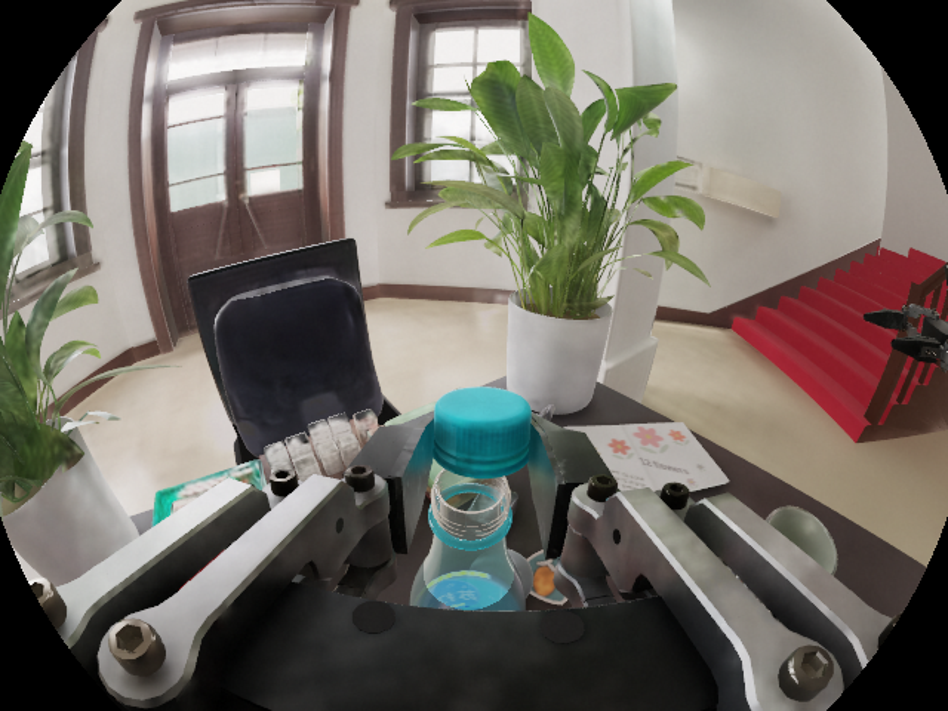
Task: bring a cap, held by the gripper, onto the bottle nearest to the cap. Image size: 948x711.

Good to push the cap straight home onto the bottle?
No. Swing the cap's rear end 11° toward the viewer, pivoting on its lower end. Shift the cap 2.8 mm to the left and 8.8 mm toward the viewer. Then slide it straight on.
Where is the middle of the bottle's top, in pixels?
(471, 486)
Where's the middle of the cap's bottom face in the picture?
(481, 450)
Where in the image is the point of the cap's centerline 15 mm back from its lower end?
(482, 409)
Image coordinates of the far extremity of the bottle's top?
(472, 460)
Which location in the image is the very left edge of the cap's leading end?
(432, 448)
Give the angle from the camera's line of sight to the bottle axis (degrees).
41°
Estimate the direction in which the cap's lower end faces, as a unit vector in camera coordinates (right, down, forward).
[-0.03, 0.96, 0.27]
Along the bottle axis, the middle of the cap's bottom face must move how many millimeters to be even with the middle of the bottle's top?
7.9 mm
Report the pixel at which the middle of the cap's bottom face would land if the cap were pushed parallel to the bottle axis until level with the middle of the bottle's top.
(480, 467)
